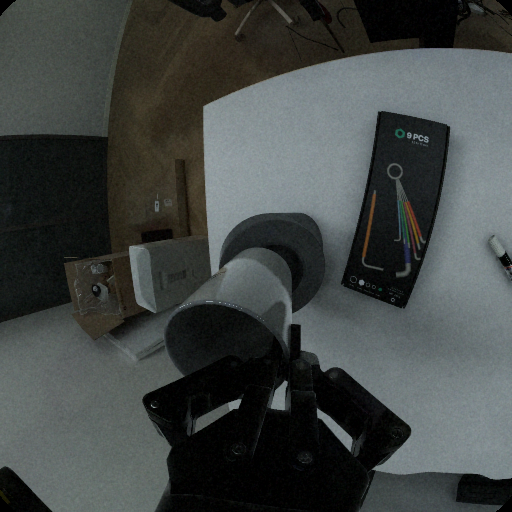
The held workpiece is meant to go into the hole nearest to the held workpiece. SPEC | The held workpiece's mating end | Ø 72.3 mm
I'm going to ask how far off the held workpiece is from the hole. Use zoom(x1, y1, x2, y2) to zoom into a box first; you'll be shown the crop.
zoom(150, 200, 350, 400)
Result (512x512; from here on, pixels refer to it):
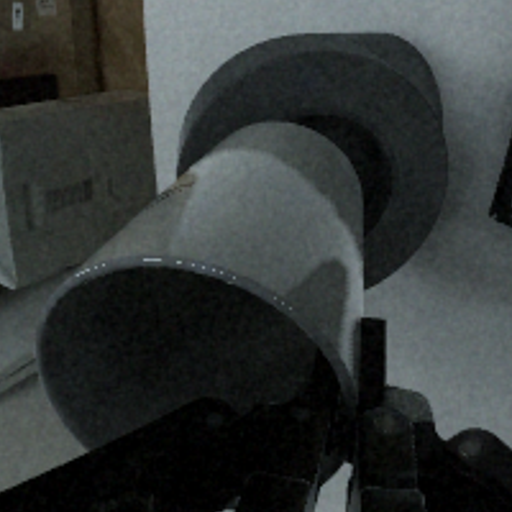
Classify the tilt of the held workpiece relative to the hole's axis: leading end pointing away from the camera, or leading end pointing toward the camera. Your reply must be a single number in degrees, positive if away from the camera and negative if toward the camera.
8
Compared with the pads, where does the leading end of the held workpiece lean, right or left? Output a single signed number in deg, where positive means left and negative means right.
-1
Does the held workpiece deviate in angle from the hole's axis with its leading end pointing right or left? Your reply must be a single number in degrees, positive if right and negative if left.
16
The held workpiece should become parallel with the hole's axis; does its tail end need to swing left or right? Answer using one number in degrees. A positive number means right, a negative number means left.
16
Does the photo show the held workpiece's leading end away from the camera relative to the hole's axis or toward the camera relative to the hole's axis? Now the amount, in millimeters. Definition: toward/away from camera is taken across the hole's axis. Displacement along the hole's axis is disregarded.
13.8 mm toward
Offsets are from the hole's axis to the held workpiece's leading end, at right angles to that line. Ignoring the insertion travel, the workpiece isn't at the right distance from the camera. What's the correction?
Move it farther from the camera.
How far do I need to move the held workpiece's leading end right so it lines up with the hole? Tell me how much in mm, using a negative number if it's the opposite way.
17.4
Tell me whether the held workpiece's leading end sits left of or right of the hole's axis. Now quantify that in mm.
17.4 mm left
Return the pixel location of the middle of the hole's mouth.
(317, 189)
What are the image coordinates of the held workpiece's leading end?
(279, 200)
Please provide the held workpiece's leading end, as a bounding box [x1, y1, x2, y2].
[200, 120, 363, 273]
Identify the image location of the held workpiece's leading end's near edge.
(253, 123)
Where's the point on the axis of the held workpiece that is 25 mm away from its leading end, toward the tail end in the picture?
(267, 227)
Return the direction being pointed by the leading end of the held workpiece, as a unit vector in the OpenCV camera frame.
[0.19, -0.32, 0.93]
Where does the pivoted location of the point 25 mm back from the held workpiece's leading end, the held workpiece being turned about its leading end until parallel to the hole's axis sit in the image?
(288, 229)
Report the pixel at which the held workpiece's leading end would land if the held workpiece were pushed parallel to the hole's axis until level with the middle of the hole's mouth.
(272, 177)
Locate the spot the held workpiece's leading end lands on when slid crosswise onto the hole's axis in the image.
(328, 213)
